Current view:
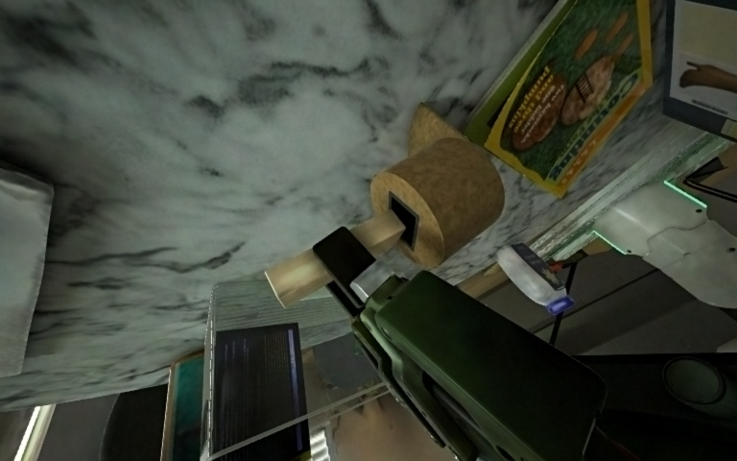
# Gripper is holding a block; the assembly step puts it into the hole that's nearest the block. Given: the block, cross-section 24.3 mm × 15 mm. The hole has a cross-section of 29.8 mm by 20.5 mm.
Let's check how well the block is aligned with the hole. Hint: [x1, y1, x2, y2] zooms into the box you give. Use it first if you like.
[260, 150, 480, 370]
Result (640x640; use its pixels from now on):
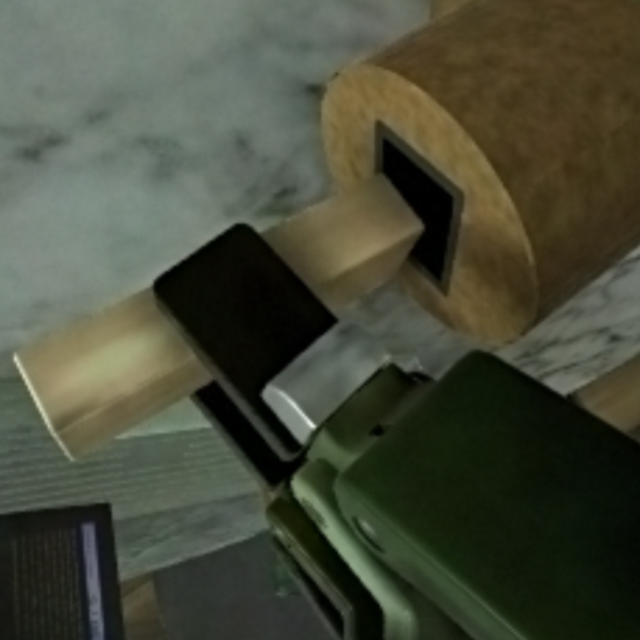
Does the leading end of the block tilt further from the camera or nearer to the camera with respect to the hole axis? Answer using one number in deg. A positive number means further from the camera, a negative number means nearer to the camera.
6
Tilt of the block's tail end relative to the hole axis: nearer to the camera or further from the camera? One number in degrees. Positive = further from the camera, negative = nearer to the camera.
-6
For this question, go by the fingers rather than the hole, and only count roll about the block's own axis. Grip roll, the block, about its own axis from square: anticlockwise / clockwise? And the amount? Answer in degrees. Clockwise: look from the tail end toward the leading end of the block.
0°
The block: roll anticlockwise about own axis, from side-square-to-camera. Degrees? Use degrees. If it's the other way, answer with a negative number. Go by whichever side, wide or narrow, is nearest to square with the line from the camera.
18
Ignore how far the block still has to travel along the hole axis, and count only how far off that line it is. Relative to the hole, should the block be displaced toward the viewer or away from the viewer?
Toward the viewer
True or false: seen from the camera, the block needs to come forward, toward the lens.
True
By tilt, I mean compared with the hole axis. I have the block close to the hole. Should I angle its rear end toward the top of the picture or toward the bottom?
Bottom
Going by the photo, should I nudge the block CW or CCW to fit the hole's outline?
Nudge it 13° CCW.
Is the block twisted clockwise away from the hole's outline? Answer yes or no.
Yes
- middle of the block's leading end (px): (389, 227)
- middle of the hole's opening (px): (413, 212)
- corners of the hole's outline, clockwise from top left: (383, 135), (454, 197), (441, 283), (381, 224)
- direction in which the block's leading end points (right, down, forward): [0.82, -0.42, 0.39]
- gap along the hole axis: 3.3 mm
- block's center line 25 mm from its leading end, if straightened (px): (295, 288)
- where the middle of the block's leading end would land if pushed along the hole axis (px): (400, 219)
